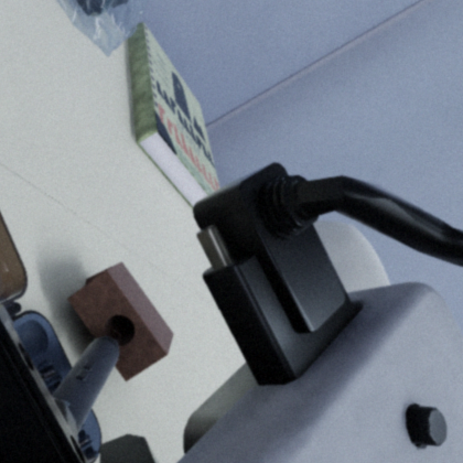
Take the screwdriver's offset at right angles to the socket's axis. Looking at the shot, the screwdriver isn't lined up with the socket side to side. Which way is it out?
Left
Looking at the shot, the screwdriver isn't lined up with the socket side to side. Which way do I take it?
Right
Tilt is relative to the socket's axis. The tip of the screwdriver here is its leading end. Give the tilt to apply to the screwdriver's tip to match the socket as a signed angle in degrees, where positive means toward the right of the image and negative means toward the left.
-2°
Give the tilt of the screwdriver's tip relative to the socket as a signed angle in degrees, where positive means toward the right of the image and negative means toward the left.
+2°
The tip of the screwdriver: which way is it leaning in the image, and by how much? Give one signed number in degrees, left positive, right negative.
-2°
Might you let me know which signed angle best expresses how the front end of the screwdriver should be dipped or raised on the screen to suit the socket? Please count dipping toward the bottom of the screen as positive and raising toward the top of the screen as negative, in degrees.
+6°
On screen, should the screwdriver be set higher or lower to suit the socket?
higher
